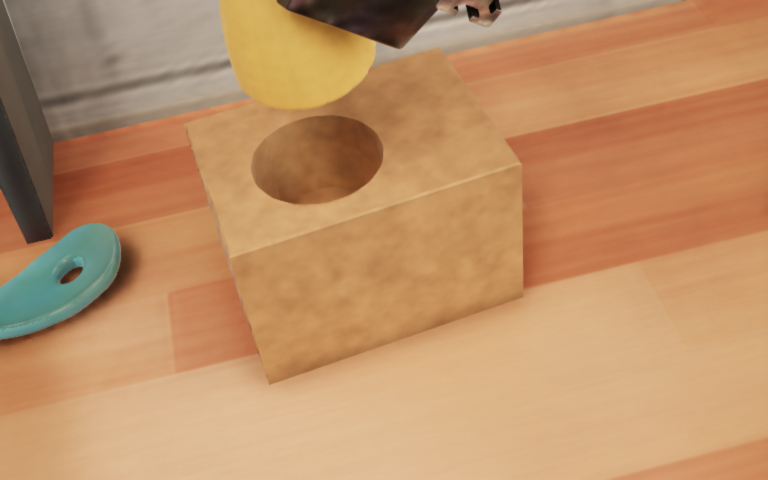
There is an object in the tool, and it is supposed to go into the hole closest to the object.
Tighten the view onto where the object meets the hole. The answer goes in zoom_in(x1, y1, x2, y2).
zoom_in(180, 0, 500, 320)
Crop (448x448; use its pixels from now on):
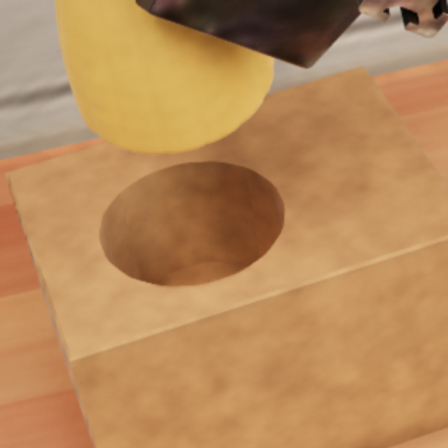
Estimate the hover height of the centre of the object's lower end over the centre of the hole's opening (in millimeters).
32 mm
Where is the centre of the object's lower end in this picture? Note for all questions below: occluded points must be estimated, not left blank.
[174, 77]
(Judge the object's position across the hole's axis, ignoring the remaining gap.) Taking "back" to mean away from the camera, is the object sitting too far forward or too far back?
too far forward
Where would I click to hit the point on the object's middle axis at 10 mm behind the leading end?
[161, 33]
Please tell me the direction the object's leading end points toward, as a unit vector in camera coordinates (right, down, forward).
[0.15, 0.53, 0.84]
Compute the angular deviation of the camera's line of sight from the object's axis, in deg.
44.4°
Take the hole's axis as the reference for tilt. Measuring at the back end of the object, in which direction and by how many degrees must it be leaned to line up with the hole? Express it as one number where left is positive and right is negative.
-4.4°
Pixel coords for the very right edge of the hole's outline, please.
[283, 203]
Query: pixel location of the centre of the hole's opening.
[191, 221]
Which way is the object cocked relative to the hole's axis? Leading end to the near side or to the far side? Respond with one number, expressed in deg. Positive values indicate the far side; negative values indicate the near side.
+11.1
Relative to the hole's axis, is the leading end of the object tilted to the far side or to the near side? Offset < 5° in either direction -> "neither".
far side
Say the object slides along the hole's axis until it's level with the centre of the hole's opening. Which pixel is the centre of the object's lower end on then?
[204, 228]
